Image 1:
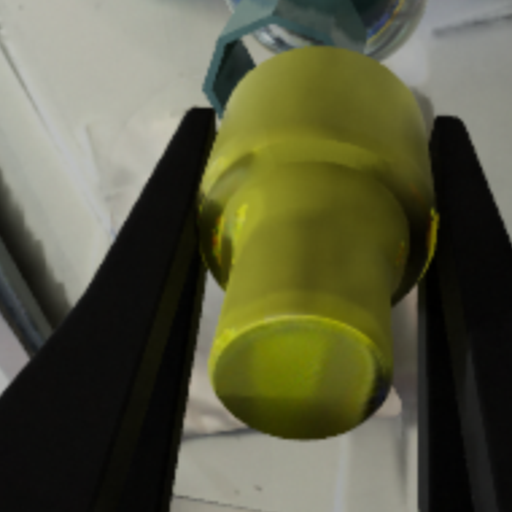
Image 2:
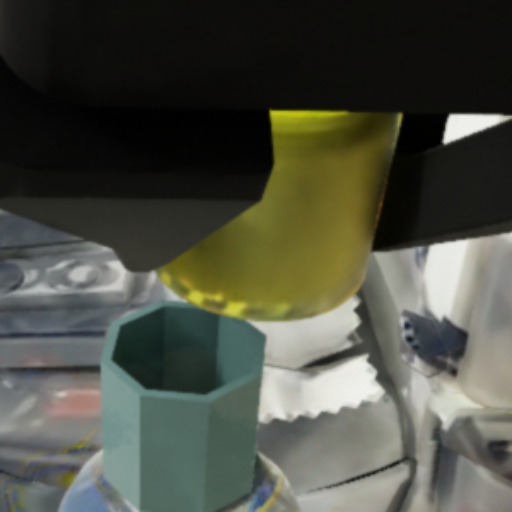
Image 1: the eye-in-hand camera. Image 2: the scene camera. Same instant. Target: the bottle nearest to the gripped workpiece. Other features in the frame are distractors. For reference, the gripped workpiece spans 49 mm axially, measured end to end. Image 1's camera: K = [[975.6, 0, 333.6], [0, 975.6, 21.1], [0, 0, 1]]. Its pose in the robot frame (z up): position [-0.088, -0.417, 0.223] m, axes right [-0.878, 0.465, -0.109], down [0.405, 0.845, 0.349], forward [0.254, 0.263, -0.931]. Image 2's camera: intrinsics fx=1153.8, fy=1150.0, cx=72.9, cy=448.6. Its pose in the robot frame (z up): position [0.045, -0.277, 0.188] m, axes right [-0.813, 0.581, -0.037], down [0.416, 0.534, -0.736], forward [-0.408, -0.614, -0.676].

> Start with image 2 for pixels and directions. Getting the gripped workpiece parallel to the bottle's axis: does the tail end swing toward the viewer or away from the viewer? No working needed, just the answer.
toward
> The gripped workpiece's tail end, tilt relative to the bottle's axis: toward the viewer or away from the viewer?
away
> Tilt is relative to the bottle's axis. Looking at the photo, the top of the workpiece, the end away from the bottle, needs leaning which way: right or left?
left
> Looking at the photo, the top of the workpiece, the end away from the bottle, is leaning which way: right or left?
right
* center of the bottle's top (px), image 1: x=278, y=87
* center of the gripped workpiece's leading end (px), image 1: x=323, y=140
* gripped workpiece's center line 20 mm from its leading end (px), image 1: x=315, y=217
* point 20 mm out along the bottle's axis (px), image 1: x=254, y=150
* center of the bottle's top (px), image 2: x=184, y=348
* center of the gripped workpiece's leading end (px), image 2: x=253, y=262
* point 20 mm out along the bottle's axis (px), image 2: x=188, y=223
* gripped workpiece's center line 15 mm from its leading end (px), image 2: x=270, y=157
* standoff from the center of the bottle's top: 13.9 mm
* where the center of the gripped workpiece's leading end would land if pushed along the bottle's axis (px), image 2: x=246, y=346
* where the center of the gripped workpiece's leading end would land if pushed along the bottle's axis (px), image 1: x=334, y=98
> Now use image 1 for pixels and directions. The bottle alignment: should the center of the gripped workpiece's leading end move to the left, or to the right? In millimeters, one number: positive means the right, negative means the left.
-8.5
